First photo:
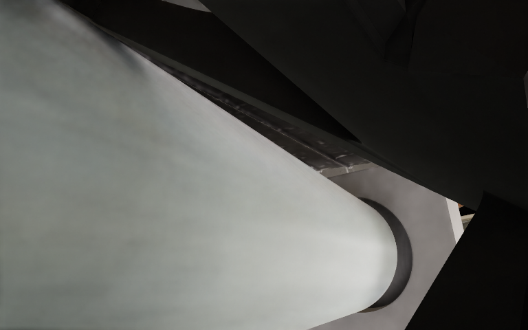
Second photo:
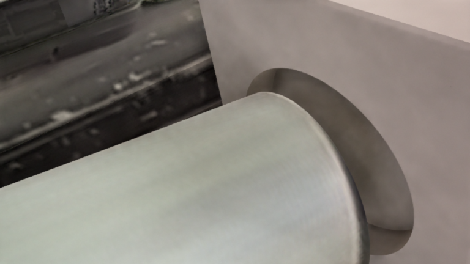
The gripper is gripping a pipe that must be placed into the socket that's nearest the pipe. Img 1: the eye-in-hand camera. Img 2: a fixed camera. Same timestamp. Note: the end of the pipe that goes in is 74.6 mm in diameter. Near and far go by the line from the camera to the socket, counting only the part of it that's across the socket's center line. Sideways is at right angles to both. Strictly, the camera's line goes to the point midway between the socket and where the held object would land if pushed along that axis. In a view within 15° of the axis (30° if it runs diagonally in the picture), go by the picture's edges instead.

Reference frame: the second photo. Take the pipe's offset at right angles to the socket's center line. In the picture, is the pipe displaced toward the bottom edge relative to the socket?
Yes

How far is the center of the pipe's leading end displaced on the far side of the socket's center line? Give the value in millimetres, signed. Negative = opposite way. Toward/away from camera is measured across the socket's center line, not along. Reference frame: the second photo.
6.3

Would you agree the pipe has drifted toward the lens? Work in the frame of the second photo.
No

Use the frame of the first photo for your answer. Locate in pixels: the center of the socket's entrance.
[353, 253]

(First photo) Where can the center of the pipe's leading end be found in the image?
[337, 253]

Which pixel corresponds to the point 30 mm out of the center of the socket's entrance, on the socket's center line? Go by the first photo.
[334, 258]

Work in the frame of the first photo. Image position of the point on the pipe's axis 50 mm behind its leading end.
[311, 249]

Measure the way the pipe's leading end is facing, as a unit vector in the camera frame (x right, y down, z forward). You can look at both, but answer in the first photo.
[0.42, 0.22, 0.88]

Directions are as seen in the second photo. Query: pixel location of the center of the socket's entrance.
[317, 165]

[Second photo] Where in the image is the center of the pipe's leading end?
[292, 194]

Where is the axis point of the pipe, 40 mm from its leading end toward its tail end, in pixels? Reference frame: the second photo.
[190, 245]

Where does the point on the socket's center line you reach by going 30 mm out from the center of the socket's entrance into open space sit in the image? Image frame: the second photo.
[253, 217]

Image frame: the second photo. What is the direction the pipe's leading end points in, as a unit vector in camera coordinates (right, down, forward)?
[0.84, -0.34, 0.43]

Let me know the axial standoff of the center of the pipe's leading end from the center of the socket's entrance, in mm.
11.5 mm

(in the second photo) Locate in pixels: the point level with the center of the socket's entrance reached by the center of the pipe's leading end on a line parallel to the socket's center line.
[314, 175]

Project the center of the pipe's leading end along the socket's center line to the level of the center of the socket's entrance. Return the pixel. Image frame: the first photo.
[344, 251]

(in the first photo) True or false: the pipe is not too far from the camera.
False

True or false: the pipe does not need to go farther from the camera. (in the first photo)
True
